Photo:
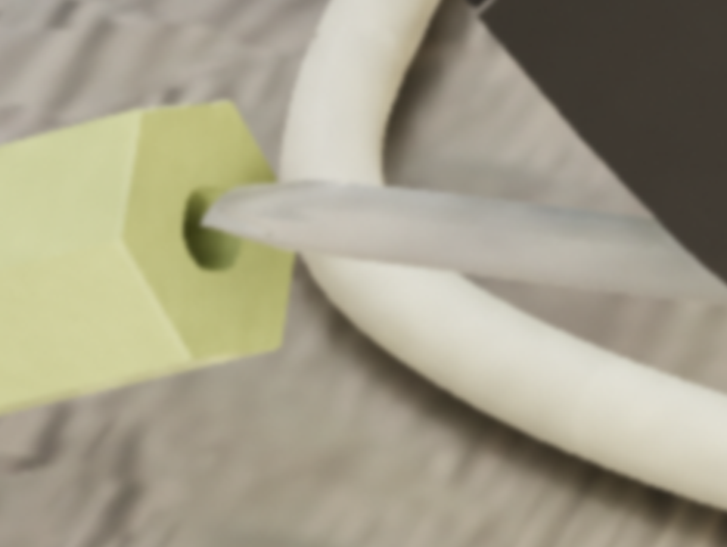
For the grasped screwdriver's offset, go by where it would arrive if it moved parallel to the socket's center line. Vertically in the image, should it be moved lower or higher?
Lower

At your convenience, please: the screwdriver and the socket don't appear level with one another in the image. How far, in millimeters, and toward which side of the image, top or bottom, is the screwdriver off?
Toward the top, 2 mm

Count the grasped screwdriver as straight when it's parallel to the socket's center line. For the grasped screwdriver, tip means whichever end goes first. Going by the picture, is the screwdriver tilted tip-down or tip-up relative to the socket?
tip-up

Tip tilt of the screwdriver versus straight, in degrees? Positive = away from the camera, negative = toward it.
-5°

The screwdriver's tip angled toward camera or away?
toward

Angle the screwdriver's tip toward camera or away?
away
